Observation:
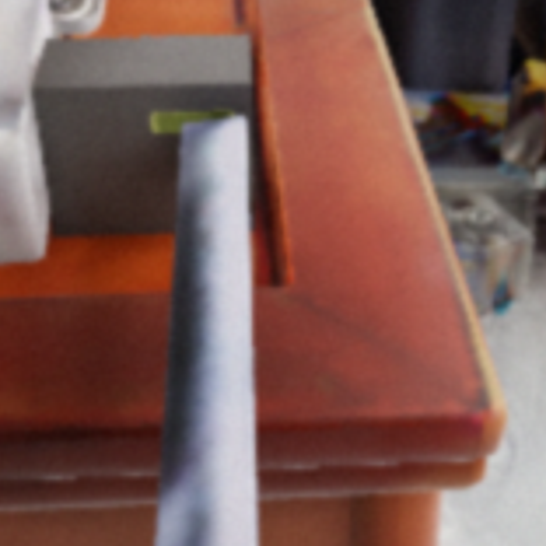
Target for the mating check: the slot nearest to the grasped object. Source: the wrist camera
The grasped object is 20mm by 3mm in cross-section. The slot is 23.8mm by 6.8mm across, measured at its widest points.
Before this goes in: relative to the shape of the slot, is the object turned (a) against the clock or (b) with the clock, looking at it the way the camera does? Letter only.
a

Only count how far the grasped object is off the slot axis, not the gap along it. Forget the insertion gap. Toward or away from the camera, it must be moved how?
Away from the camera

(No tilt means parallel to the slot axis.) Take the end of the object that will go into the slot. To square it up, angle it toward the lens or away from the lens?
Away from the lens

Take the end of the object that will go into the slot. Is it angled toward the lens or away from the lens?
Toward the lens

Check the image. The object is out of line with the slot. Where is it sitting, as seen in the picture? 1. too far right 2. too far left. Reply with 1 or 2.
1

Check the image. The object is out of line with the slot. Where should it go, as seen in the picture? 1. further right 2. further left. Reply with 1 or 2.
2

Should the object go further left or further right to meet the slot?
left
